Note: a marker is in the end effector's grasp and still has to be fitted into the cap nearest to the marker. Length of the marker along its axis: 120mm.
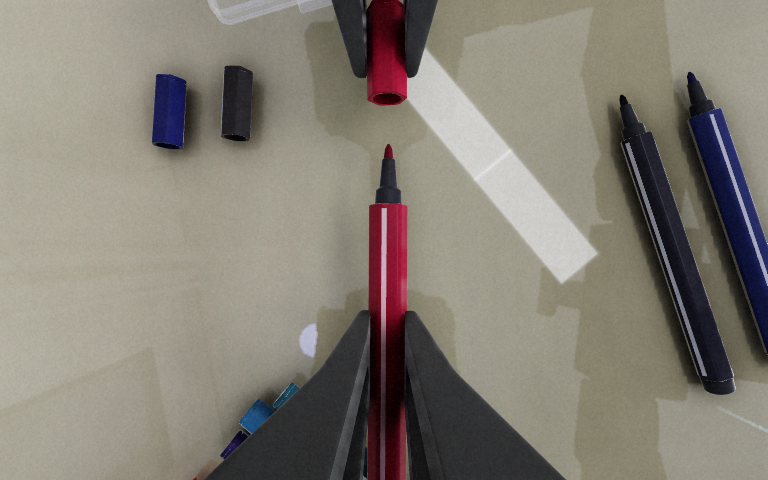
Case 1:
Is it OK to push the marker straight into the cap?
Yes. It's lined up and straight, so slide it straight in.

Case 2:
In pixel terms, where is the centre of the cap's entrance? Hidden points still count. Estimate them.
(387, 99)

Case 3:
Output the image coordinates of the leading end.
(388, 143)

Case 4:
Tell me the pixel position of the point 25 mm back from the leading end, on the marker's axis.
(388, 231)

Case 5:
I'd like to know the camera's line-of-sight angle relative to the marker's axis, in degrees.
75

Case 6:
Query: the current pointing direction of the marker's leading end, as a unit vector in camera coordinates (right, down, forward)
[0.01, -1.00, 0.01]

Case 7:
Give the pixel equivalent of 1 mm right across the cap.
3.5

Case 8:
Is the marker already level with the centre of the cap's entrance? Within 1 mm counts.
No

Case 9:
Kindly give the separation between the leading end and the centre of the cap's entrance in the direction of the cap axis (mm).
13

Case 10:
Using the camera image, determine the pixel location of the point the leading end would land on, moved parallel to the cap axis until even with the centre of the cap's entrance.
(388, 98)
